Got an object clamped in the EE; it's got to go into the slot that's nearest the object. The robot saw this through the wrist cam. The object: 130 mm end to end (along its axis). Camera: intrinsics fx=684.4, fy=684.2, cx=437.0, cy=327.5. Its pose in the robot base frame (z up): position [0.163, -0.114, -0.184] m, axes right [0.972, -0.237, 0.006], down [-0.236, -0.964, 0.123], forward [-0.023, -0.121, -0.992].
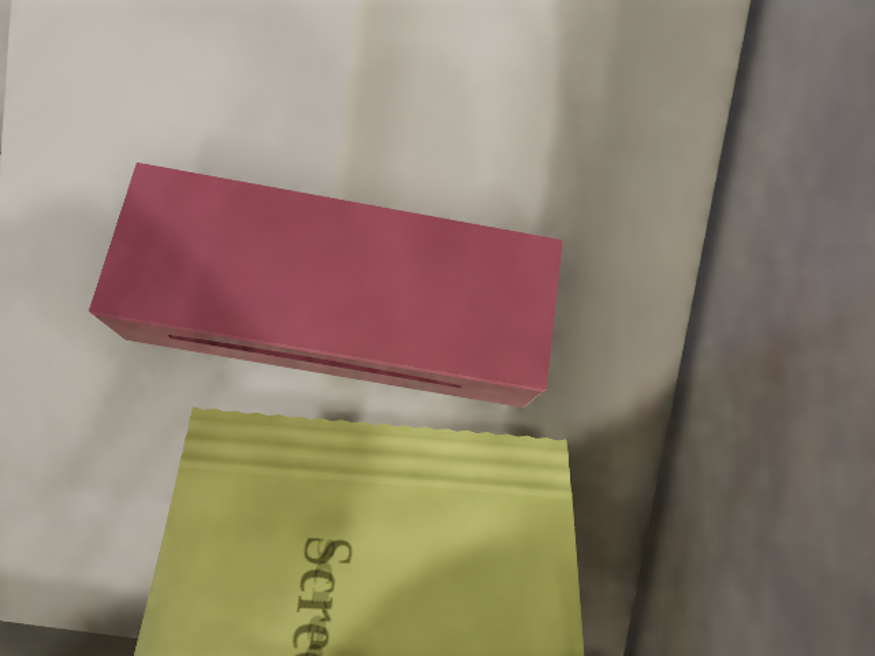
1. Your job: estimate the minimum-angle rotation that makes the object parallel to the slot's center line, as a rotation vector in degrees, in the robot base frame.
[10, -6, -4]

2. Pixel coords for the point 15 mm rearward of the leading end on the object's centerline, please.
(373, 520)

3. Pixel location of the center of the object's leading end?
(383, 422)

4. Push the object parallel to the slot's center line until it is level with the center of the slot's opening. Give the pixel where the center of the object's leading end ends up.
(400, 326)

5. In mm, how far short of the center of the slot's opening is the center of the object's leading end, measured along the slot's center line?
16 mm

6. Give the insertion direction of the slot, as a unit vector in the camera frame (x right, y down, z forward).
[0.15, -0.94, 0.29]

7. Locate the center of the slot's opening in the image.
(316, 360)

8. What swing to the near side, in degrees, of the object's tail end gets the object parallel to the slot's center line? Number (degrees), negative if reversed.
-12

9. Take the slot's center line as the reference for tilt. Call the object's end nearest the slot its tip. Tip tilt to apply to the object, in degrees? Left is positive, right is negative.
-4°

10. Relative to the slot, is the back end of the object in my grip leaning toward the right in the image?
Yes

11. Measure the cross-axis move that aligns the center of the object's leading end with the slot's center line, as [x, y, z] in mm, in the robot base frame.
[-21.1, -6.1, -31.5]

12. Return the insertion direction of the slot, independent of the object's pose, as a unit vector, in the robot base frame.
[0.36, 0.84, -0.41]

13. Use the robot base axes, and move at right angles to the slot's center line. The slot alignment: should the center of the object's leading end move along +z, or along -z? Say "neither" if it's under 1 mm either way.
-z

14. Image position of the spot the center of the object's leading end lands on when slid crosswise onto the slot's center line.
(300, 434)

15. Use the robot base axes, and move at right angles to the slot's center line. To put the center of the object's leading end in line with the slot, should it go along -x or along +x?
-x

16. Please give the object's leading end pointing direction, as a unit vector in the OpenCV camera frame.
[0.05, -0.88, 0.48]

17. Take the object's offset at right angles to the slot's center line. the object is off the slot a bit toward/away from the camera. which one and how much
toward, 36 mm

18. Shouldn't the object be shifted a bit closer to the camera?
No
